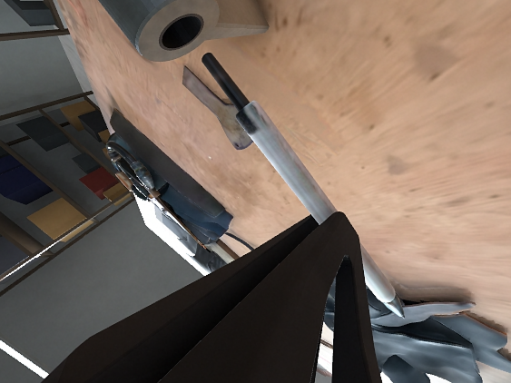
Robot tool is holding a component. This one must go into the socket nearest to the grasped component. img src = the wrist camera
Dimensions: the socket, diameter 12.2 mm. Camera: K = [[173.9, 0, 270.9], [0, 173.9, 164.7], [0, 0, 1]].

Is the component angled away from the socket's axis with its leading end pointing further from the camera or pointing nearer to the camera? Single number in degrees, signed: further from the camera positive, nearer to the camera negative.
3.1
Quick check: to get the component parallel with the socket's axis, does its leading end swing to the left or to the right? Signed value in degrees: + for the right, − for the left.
4.3
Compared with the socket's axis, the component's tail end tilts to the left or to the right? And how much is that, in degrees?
Right, 4.3°
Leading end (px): (205, 55)
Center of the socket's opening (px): (182, 33)
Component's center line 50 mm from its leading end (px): (298, 178)
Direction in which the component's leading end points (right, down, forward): [-0.60, -0.76, -0.26]
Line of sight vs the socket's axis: 65.9°
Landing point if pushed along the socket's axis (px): (190, 32)
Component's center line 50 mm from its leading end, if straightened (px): (288, 181)
